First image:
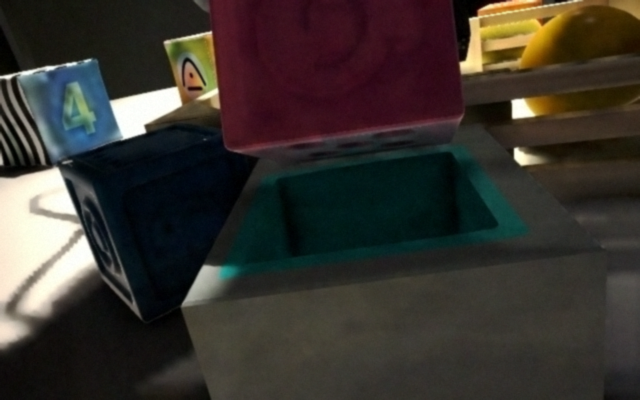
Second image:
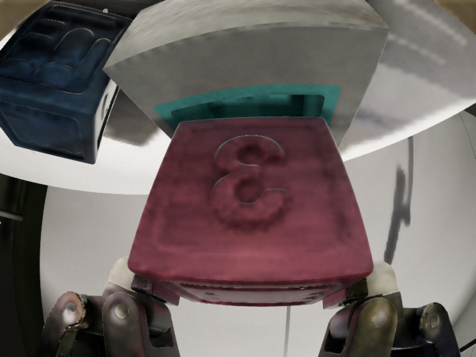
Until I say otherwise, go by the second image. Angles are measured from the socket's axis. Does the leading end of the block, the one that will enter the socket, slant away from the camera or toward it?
away

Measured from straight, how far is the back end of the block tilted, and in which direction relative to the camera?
23°, toward the camera

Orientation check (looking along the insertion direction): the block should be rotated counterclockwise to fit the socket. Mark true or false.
True
